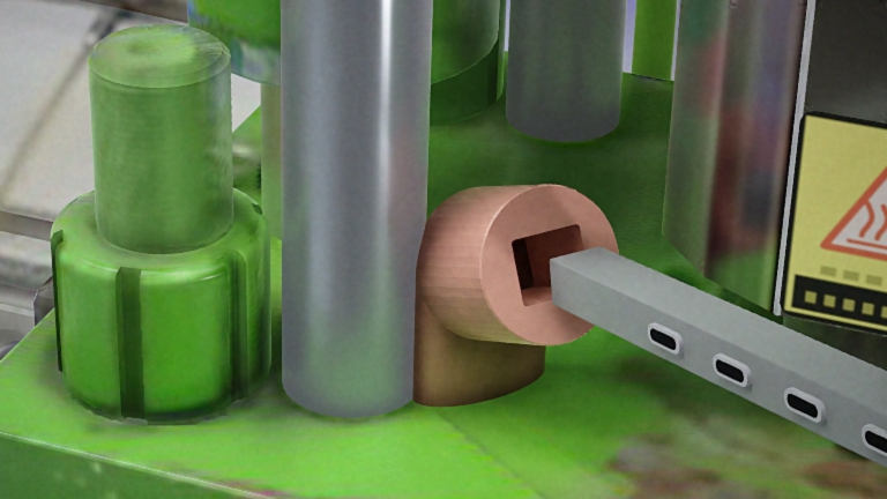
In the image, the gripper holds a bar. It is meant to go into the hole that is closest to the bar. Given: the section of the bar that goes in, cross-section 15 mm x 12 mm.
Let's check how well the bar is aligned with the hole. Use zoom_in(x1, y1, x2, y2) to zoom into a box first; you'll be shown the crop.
zoom_in(450, 150, 700, 400)
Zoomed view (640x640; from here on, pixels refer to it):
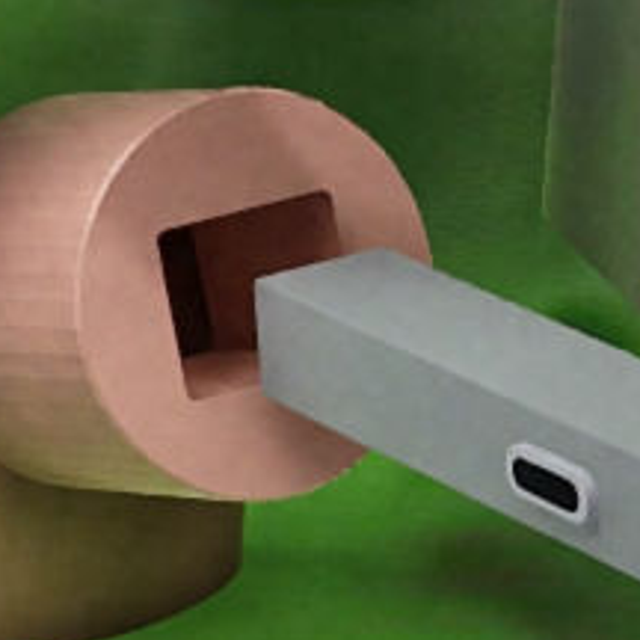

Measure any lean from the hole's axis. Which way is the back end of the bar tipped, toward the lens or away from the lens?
Away from the lens

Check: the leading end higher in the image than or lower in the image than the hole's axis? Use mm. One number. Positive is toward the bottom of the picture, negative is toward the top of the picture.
2.2

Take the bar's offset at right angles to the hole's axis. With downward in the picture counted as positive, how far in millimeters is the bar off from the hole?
+2.2 mm

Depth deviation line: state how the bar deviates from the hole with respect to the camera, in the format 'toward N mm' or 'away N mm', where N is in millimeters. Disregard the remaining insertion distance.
away 5.7 mm

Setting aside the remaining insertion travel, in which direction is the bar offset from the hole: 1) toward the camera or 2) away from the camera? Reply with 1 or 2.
2

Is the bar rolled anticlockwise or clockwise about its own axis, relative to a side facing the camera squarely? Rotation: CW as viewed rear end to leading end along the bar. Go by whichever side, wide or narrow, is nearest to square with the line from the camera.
anticlockwise

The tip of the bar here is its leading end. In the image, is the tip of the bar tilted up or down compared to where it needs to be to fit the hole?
up

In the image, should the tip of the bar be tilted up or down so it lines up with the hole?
down

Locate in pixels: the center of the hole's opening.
(259, 294)

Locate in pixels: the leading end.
(322, 320)

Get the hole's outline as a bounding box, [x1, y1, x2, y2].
[155, 187, 362, 403]

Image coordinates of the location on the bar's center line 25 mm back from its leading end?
(463, 385)

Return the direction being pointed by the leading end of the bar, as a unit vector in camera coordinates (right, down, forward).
[-0.47, -0.23, 0.85]

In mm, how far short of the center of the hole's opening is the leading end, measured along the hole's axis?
2.2 mm

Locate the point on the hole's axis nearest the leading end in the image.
(271, 295)

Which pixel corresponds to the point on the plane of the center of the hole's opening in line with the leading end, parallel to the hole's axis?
(310, 319)
